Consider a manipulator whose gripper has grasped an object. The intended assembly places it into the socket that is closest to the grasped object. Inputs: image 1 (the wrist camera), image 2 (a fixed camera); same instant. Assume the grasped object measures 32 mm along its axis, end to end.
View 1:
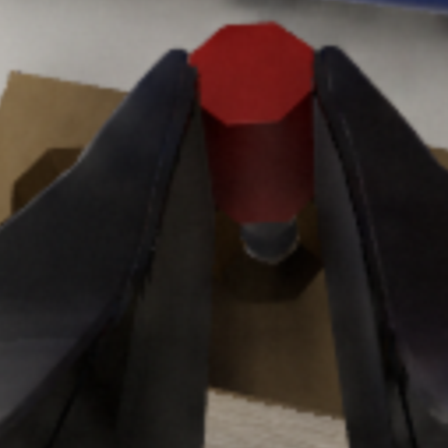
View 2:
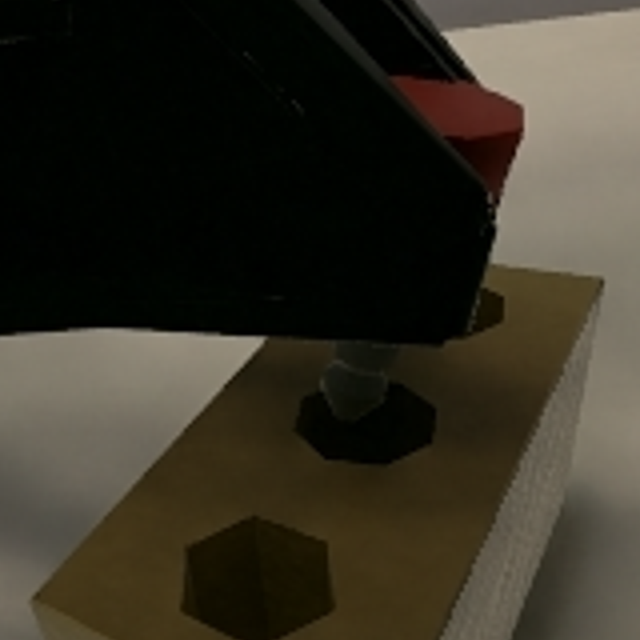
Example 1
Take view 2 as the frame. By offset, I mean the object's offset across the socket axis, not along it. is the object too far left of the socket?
yes
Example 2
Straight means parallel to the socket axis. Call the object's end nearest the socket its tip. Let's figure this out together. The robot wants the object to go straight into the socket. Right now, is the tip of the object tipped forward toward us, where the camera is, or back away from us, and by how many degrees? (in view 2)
Back away from us, 2.0 degrees.
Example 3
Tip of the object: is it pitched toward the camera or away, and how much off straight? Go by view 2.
Away, 2.0°
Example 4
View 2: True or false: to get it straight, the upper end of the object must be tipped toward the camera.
False
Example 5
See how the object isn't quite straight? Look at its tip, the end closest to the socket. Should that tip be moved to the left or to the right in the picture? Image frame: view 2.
Right
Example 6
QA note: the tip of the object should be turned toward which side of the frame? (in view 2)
Right
